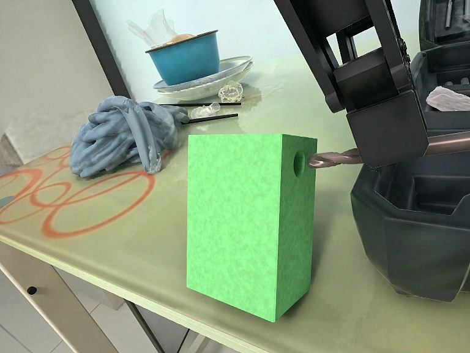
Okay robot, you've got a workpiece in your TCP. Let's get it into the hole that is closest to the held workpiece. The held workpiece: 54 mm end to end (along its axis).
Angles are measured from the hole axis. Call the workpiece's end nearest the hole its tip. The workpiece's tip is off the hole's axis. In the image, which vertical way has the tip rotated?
Down
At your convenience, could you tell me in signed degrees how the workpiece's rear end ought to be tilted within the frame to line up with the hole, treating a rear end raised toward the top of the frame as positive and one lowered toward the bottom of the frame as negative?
-10°
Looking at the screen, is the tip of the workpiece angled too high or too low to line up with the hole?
Too low
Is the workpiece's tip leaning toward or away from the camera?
It's leaning toward the camera.
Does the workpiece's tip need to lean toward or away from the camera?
It needs to lean away from the camera.
